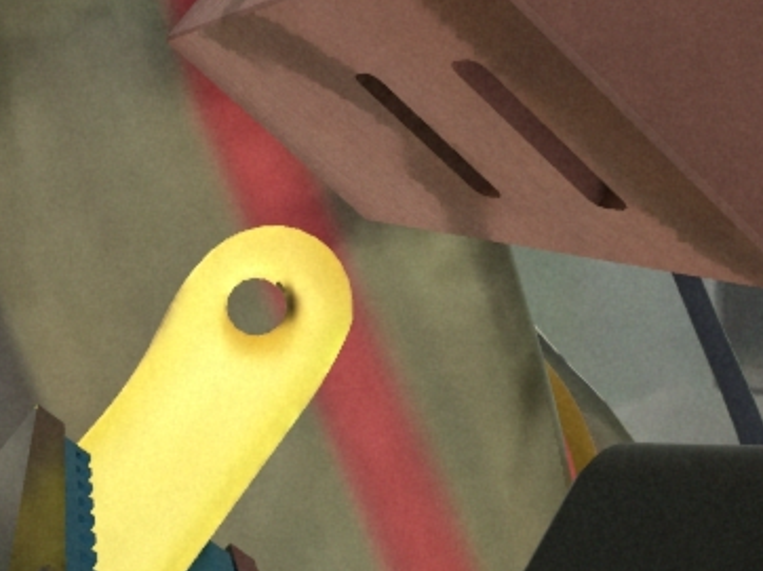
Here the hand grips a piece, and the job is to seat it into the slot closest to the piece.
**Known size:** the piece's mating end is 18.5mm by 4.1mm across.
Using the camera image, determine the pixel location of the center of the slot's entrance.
(428, 136)

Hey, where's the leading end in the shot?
(318, 240)

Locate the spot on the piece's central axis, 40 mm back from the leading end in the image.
(109, 538)

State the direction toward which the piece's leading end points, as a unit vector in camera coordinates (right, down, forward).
[0.57, -0.82, 0.03]

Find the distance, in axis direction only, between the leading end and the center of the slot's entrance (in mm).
17.1 mm

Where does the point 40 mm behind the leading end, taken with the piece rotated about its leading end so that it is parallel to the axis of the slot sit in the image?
(89, 523)

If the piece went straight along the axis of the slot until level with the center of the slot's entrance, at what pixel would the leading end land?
(414, 121)

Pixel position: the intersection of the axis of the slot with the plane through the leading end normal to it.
(332, 254)

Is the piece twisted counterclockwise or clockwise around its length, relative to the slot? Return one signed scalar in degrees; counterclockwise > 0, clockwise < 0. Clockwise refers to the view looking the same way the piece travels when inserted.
19

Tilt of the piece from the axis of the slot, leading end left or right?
left

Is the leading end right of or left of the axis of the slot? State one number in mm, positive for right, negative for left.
-2.3

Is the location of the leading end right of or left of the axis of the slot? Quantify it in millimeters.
left, 2.3 mm

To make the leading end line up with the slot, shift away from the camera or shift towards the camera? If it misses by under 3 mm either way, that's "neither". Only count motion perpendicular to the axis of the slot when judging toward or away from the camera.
neither

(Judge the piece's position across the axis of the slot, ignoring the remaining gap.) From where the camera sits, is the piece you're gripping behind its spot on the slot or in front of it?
In front
